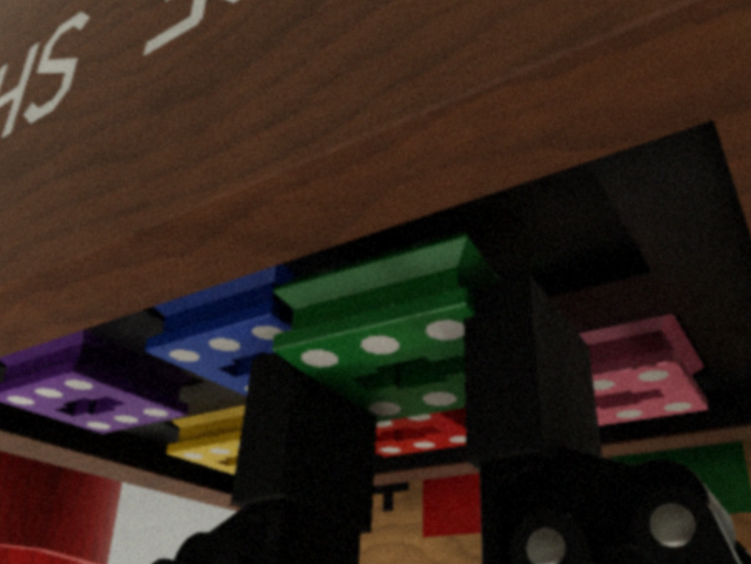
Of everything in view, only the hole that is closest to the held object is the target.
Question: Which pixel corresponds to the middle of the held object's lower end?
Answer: (413, 299)

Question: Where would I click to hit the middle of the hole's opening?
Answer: (513, 252)

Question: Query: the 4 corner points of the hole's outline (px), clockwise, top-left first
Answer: (362, 231), (584, 155), (653, 272), (465, 318)

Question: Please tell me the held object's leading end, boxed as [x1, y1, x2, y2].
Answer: [283, 221, 532, 355]

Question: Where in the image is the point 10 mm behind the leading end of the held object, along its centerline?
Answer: (412, 366)

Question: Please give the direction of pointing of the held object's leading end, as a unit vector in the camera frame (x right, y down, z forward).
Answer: [0.04, -0.87, 0.49]

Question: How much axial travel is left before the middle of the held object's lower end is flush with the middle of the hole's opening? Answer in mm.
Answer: 4.8 mm

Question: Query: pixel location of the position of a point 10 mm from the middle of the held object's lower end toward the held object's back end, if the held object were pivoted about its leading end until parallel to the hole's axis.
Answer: (412, 369)

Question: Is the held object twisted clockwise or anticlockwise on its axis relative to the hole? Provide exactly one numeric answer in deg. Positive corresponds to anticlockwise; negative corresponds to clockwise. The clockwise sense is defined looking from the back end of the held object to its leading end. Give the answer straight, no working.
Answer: -4

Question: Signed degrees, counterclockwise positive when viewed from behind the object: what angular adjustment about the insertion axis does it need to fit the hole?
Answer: +4

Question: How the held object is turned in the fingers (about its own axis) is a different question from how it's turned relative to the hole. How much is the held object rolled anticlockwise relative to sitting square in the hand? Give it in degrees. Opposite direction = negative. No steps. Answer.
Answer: -5

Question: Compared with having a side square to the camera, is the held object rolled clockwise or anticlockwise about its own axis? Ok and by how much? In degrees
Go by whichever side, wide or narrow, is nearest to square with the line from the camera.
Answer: Anticlockwise, 27°

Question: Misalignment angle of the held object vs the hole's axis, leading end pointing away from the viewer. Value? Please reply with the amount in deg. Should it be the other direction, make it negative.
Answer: 4

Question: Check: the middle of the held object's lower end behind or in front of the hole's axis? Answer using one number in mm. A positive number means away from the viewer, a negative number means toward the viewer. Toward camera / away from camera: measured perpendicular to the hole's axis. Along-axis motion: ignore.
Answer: 2.8

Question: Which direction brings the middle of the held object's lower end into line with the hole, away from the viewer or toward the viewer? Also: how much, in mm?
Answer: Toward, 2.8 mm

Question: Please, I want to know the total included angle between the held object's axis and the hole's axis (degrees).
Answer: 4°
